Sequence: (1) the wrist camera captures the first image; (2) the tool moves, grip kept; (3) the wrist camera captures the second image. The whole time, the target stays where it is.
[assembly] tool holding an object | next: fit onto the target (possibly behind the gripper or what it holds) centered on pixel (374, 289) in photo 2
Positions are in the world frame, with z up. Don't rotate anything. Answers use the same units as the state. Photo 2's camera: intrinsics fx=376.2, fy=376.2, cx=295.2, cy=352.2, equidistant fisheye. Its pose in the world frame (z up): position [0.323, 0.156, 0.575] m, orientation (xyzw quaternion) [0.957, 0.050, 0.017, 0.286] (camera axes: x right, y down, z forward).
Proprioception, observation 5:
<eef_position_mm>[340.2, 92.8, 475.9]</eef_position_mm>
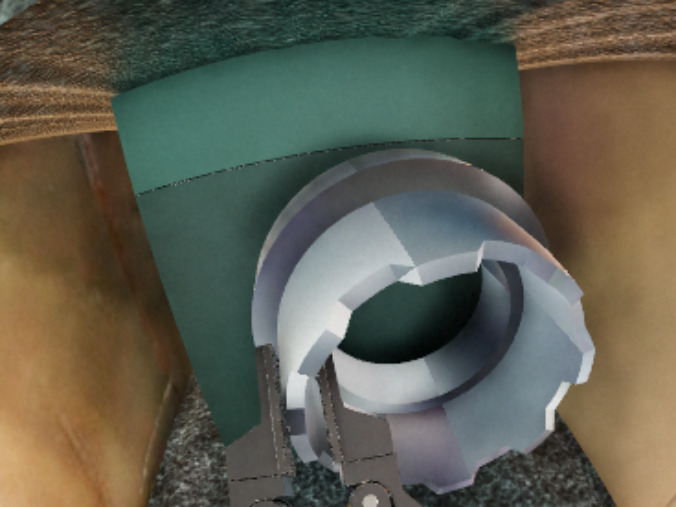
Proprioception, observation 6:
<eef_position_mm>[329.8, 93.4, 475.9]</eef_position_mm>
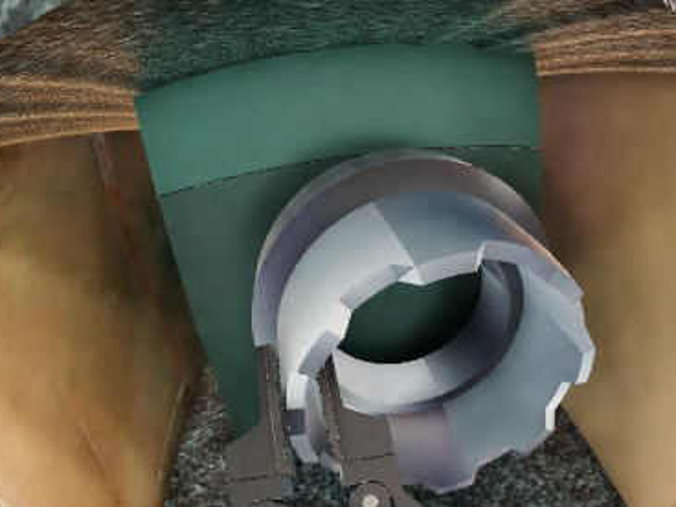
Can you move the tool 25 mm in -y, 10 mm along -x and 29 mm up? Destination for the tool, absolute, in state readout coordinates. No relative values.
[319.8, 68.4, 504.9]
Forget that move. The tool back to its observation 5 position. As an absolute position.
[340.2, 92.8, 475.9]
